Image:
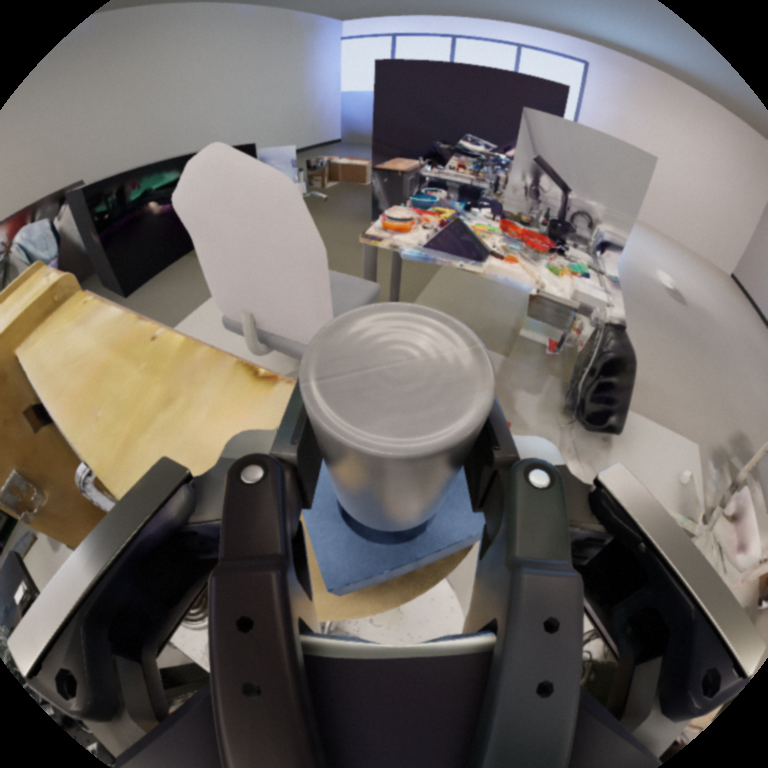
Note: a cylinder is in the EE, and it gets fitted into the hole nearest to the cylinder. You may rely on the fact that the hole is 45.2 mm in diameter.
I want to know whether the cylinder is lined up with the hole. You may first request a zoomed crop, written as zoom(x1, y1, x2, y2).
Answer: zoom(260, 320, 540, 600)
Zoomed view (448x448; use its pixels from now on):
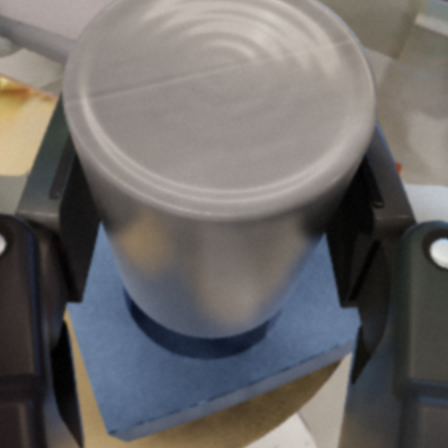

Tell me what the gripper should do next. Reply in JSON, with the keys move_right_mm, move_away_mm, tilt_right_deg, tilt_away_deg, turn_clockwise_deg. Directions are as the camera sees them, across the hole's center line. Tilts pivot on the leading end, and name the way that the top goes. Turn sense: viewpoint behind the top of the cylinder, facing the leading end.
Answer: {"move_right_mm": 0.0, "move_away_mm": -0.1, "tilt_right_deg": 1, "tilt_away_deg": 2, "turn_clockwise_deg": 0}

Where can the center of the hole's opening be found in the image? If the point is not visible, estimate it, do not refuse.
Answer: [204, 277]

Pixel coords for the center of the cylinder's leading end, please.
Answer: [209, 248]

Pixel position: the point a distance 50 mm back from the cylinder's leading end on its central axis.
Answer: [221, 123]

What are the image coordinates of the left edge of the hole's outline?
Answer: [122, 264]

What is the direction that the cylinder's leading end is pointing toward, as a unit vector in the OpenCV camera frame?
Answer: [-0.02, 0.61, 0.79]

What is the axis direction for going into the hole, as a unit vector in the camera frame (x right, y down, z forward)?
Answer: [-0.04, 0.63, 0.77]

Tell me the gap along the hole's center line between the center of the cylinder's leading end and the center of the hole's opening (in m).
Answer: 0.020 m

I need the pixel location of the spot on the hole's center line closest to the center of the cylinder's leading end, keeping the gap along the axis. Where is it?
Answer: [209, 248]

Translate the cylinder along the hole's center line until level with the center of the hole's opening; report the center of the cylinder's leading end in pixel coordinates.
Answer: [204, 277]

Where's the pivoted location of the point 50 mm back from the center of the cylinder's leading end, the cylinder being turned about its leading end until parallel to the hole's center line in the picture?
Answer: [227, 116]
